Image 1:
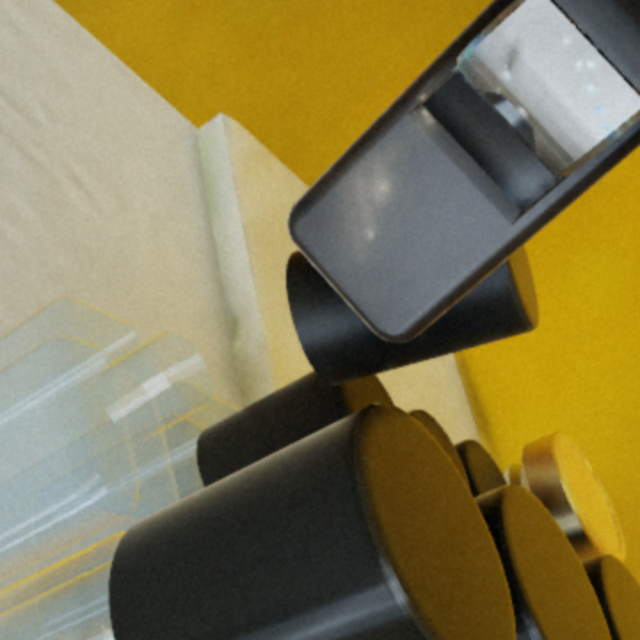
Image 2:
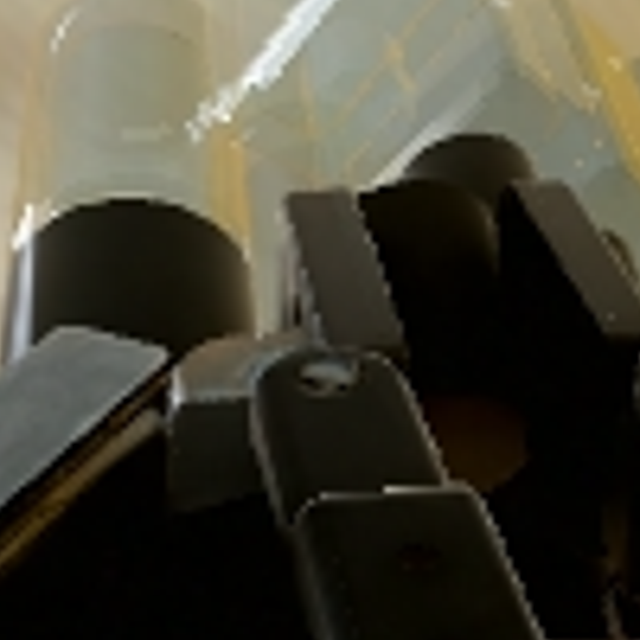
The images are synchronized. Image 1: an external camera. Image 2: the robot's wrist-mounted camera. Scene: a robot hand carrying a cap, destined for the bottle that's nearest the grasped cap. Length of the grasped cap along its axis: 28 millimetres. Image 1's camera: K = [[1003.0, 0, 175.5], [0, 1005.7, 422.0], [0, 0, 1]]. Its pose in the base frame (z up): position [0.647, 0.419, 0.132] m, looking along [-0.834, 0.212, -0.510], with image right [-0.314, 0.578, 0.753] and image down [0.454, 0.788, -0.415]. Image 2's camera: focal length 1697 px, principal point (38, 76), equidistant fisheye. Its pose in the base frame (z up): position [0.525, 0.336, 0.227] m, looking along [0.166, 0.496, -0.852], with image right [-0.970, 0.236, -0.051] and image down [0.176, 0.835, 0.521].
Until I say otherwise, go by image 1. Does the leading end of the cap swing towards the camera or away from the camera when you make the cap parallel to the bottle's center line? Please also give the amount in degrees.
2 degrees away
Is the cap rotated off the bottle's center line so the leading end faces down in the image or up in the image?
Up
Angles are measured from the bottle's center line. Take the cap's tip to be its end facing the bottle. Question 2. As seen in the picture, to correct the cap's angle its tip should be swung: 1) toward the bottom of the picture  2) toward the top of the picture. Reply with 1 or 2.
1
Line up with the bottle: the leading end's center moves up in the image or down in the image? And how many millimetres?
3.1 mm up
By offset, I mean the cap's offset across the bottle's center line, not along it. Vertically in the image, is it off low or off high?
Low
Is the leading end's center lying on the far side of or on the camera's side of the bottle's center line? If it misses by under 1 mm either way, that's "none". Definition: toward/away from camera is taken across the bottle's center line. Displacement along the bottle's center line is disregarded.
Far side
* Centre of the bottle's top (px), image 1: (185, 368)
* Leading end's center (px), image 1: (316, 318)
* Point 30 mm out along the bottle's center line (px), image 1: (359, 266)
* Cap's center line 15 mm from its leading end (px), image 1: (421, 285)
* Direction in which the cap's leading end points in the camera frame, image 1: [-0.85, 0.24, 0.47]
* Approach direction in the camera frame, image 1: [-0.75, 0.41, 0.51]
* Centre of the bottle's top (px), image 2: (361, 114)
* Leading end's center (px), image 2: (406, 241)
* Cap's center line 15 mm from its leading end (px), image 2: (424, 351)
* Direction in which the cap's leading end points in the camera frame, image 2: [0.01, -0.68, 0.73]
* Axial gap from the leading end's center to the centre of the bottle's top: 20.3 mm
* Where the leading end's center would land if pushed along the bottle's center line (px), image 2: (383, 136)
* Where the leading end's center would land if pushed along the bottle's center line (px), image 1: (203, 382)
